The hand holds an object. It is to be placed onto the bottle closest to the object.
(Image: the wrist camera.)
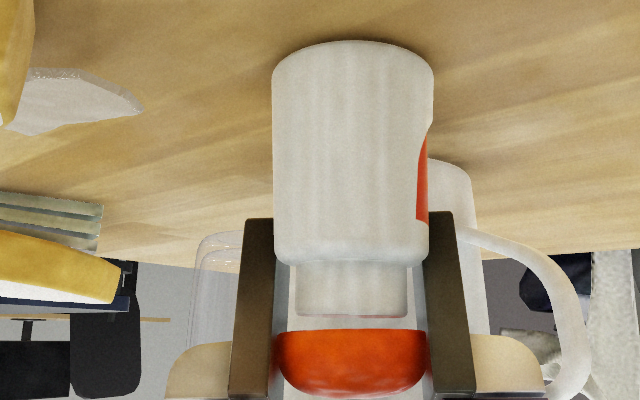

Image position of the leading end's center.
(351, 333)
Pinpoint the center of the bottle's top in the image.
(350, 316)
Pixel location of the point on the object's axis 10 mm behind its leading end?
(353, 386)
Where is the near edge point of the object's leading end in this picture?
(351, 328)
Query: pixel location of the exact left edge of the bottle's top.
(294, 315)
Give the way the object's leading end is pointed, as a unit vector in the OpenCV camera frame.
[-0.01, -0.96, 0.29]
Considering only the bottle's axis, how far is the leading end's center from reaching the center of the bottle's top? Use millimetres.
3 mm
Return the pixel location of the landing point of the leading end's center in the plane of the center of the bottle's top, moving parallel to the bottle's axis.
(352, 317)
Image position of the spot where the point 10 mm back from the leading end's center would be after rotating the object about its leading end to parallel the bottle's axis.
(351, 386)
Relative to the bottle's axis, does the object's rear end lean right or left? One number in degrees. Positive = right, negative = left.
1.7
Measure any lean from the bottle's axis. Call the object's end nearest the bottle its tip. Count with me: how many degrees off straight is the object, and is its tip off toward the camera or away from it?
3.1 degrees, away from the camera.
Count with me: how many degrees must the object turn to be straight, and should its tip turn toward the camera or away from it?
3.1 degrees, toward the camera.
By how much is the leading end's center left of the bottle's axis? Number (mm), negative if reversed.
0
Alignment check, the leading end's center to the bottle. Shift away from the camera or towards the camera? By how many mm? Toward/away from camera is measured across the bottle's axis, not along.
Can't tell exactly from this view: probably between 8 mm towards and 18 mm away. I'd look again from closer, or from another side.
